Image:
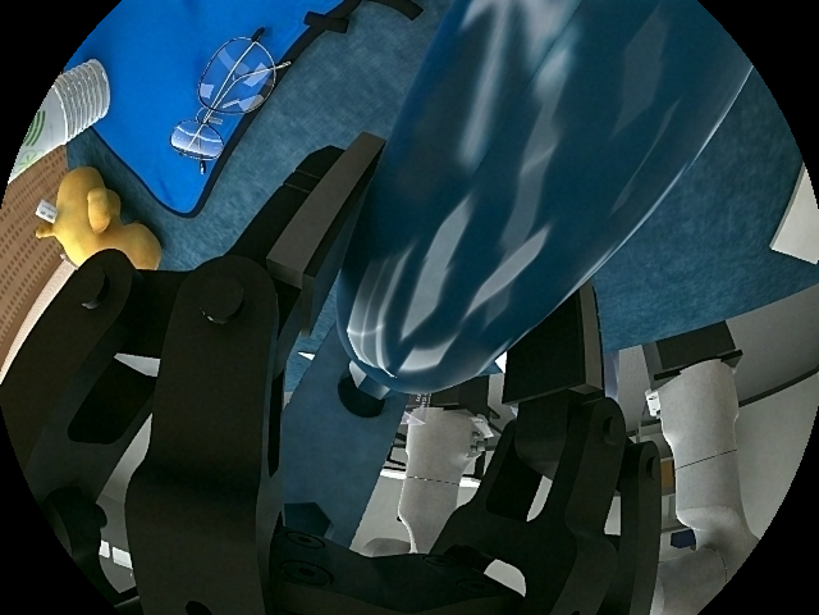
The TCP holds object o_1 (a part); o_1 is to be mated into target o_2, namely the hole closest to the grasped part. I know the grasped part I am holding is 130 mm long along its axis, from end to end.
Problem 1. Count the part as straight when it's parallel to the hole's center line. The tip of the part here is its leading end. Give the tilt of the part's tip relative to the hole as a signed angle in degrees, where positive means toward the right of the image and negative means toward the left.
-3°
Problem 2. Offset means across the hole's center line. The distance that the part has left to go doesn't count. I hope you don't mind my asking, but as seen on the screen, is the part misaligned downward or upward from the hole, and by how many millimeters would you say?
Upward, 3.3 mm
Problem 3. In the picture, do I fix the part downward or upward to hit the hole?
Fix it downward in the picture.
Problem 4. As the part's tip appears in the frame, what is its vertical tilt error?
Tip tilted down
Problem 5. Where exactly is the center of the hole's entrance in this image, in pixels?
(367, 388)
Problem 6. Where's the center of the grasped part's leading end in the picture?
(379, 370)
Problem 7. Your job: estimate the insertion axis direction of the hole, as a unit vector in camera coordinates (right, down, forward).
[-0.33, 0.52, 0.79]
